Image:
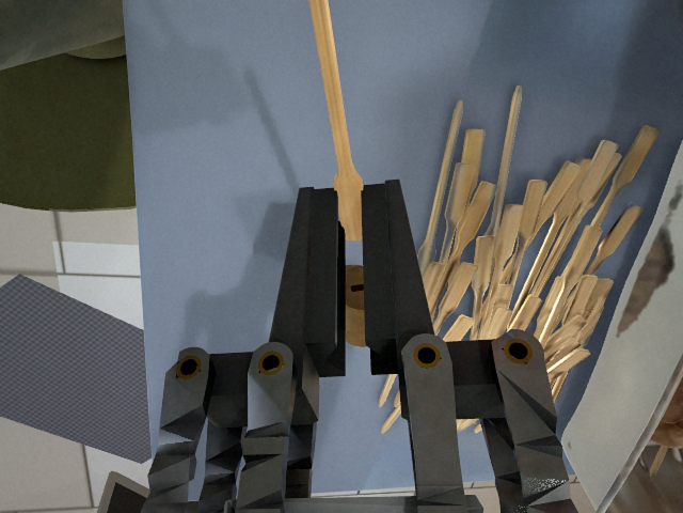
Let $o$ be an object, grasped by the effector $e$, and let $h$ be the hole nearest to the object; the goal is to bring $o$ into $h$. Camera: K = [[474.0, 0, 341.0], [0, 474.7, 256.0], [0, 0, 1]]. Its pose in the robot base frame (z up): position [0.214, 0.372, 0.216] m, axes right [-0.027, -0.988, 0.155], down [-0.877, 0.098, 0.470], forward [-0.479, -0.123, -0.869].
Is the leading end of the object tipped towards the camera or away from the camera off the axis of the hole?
away

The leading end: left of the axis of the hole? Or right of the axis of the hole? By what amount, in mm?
left, 2.4 mm

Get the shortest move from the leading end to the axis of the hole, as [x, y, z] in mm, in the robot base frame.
[0.1, -2.4, 0.2]

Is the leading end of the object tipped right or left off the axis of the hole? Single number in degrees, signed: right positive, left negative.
+6

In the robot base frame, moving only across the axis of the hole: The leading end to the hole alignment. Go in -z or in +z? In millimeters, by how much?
+z, 0.2 mm

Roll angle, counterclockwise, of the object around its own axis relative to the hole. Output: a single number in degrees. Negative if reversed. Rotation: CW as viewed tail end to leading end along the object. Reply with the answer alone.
-17

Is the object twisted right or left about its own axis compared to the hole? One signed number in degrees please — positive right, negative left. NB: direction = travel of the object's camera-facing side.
-17

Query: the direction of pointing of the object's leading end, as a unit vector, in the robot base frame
[-0.90, -0.16, -0.40]

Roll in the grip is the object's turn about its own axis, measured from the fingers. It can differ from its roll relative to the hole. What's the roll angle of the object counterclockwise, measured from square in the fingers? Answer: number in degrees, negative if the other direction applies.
-7

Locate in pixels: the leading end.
(356, 238)

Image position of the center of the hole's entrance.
(363, 287)

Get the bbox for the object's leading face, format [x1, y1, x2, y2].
[344, 235, 369, 240]

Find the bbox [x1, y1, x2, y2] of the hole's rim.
[350, 282, 376, 292]

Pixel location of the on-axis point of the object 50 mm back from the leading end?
(338, 122)

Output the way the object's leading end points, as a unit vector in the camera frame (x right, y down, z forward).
[0.13, 0.59, 0.80]

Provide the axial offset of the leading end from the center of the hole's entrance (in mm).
29.3 mm

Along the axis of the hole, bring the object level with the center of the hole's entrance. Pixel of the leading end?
(356, 287)

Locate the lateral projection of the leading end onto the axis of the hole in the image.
(363, 237)
